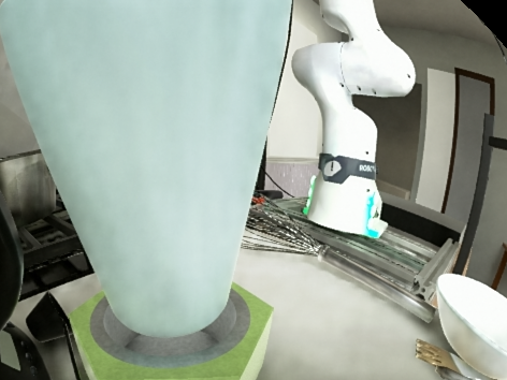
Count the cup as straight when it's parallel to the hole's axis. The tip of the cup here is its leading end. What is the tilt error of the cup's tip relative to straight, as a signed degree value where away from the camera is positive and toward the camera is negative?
+12°

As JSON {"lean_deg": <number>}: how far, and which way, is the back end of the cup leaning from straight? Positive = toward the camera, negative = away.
{"lean_deg": 12}

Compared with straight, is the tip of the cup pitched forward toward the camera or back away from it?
The tip is pitched back away from the camera.

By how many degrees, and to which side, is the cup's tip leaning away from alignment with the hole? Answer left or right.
2 degrees, right

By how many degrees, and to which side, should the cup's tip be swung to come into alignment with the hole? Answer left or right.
2 degrees, left

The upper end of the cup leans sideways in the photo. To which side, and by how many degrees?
Left, 2°
